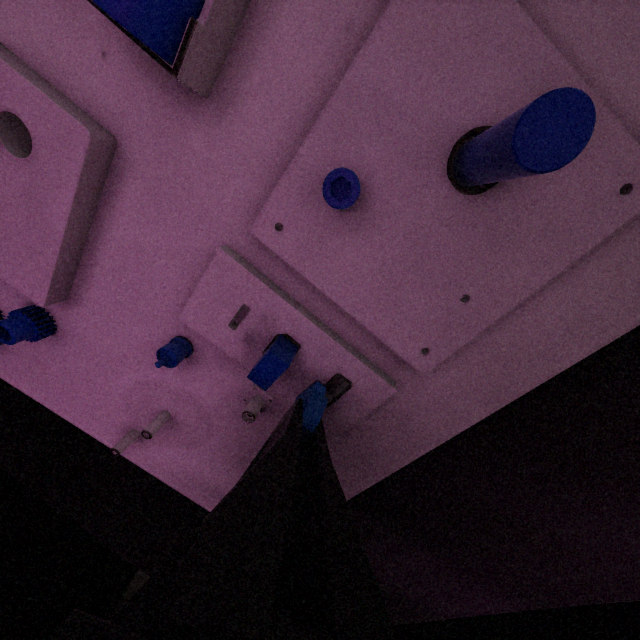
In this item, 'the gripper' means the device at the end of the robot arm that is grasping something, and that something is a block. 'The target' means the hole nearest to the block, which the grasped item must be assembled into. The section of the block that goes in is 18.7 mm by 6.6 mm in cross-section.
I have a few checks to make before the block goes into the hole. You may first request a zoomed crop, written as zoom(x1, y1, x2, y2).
zoom(260, 310, 390, 440)
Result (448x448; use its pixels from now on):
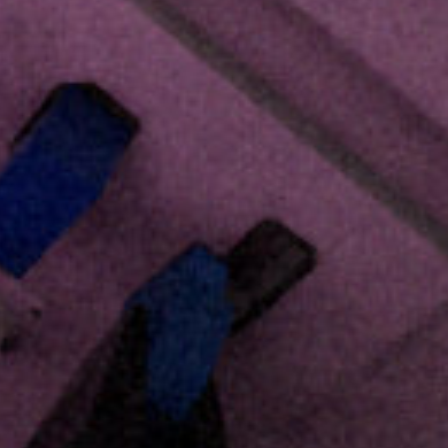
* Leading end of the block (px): (177, 280)
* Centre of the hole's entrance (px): (250, 278)
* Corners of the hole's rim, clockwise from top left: (190, 298), (271, 225), (312, 257), (230, 328)
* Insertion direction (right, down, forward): [0.16, -0.39, 0.90]
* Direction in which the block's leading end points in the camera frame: [0.17, -0.50, 0.85]
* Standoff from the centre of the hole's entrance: 5.2 mm
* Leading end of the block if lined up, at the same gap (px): (246, 299)
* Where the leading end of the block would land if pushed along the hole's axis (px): (183, 259)
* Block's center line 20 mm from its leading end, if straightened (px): (148, 373)

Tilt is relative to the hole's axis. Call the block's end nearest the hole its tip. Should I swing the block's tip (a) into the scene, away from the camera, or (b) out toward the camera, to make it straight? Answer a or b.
a

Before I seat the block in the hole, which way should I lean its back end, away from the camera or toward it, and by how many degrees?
Toward the camera, by 6 degrees.

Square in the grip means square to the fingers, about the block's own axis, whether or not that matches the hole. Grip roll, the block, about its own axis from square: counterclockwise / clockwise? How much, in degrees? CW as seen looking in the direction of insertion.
Clockwise, 1 degree

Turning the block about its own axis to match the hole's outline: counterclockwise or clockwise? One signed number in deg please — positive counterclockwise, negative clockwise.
2

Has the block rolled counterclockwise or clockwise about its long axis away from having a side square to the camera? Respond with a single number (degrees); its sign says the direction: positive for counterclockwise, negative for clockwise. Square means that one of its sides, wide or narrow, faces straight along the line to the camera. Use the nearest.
-28
